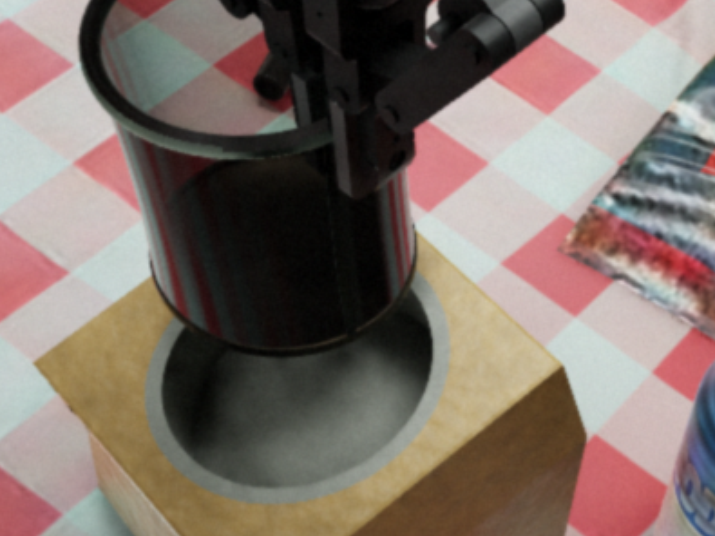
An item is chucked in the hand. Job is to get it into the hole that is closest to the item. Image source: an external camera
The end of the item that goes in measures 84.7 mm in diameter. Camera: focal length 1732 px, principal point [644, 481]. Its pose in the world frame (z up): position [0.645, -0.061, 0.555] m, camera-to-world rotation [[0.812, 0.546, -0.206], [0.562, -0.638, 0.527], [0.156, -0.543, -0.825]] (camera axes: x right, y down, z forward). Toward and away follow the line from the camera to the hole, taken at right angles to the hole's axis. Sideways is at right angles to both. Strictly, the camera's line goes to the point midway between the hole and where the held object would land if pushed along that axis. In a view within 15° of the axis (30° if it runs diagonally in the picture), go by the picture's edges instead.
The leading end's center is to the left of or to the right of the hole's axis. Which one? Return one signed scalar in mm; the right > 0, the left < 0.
+14
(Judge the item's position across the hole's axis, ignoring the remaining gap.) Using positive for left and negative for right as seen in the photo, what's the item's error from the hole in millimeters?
-14 mm
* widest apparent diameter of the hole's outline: 281 px
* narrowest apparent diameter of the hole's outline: 221 px
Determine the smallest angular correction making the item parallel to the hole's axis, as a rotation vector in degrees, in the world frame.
[9, -9, 0]
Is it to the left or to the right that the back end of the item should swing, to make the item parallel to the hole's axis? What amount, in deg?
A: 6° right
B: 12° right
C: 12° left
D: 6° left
C
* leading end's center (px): [286, 252]
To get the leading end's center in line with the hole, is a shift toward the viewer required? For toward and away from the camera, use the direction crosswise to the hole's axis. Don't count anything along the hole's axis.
yes
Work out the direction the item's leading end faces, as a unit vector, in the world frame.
[0.06, 0.07, -1.00]
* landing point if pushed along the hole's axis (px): [301, 281]
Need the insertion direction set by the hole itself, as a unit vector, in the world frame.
[0.21, 0.22, -0.95]
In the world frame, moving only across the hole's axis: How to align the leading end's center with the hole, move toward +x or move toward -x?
+x
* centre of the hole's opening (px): [297, 366]
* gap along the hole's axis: 15 mm
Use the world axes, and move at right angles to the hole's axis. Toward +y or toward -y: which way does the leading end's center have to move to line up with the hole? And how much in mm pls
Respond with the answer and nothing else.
26 mm -y
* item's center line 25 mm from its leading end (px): [277, 200]
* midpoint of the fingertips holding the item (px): [356, 148]
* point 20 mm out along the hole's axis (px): [276, 331]
